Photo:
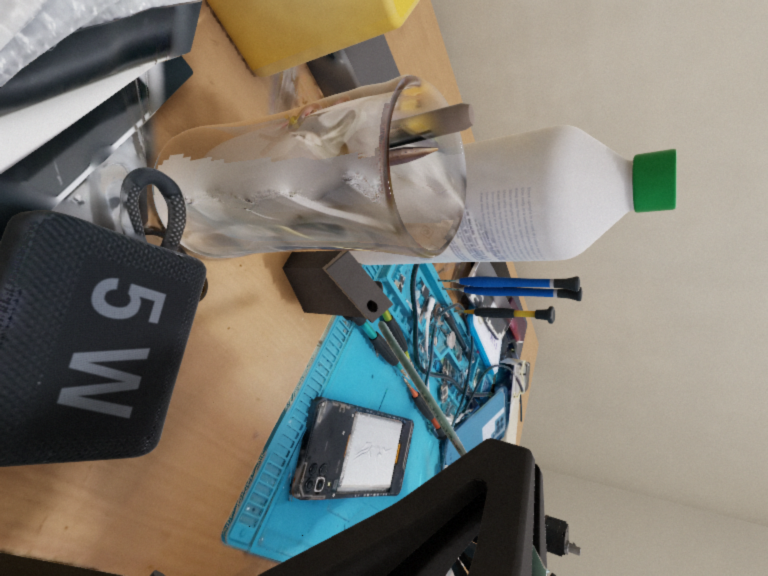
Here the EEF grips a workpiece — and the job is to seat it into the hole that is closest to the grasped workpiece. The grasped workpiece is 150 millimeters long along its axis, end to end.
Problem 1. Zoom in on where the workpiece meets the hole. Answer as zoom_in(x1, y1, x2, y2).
zoom_in(330, 270, 430, 370)
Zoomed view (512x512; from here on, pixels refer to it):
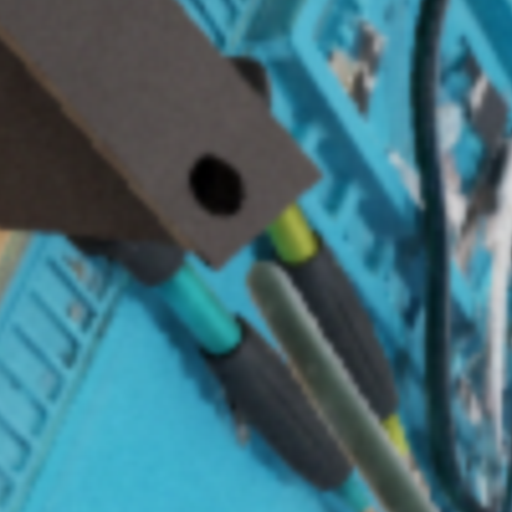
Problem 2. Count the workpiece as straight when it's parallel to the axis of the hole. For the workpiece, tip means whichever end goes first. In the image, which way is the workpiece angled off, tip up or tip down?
Tip up
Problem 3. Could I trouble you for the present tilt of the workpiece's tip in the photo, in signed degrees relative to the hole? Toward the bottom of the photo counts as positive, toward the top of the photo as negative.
-14.1°
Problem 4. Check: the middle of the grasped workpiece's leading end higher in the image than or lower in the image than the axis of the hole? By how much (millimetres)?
6 mm lower
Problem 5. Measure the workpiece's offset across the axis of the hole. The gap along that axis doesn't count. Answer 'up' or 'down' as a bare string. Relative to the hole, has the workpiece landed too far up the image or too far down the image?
down
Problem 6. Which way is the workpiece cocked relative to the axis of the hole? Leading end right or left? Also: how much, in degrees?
1.5° left
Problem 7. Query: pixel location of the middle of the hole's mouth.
(216, 186)
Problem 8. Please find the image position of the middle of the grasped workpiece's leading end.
(262, 277)
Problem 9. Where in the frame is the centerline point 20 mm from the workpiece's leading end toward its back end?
(313, 359)
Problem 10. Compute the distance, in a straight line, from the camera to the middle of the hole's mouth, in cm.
25.3 cm
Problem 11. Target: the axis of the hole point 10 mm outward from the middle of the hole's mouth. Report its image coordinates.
(234, 197)
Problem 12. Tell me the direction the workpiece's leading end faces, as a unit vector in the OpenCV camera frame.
[-0.25, -0.32, 0.91]
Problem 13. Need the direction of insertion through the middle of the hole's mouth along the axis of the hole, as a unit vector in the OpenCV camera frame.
[-0.23, -0.08, 0.97]
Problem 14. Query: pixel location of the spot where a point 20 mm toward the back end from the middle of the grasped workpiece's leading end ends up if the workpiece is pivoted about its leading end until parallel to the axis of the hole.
(309, 310)
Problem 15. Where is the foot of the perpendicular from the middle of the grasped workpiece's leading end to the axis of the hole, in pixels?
(272, 219)
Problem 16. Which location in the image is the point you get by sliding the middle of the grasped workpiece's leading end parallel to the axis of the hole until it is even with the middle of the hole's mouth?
(207, 237)
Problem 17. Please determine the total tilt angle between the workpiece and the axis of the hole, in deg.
14.2
